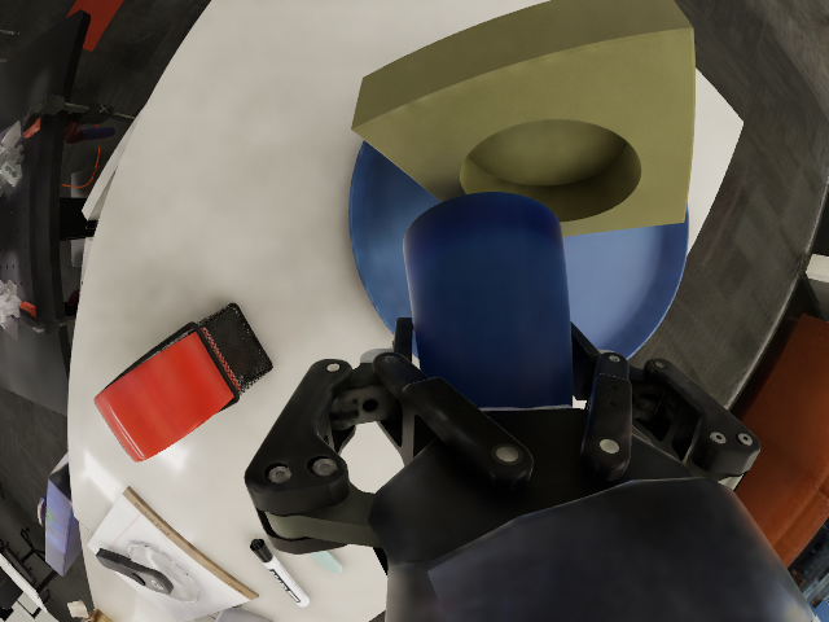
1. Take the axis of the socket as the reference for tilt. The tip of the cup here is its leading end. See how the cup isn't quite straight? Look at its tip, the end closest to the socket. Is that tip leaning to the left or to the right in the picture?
Left
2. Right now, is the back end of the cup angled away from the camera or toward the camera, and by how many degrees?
Toward the camera, 9.5 degrees
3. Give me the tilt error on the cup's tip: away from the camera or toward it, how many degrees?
Away from the camera, 9.5°
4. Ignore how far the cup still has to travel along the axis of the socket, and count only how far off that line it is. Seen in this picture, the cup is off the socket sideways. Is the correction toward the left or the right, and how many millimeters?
Toward the right, 31.7 mm
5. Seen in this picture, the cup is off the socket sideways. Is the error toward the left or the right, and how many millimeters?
Toward the left, 31.7 mm
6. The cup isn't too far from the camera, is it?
Yes, it is.
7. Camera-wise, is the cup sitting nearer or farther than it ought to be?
farther
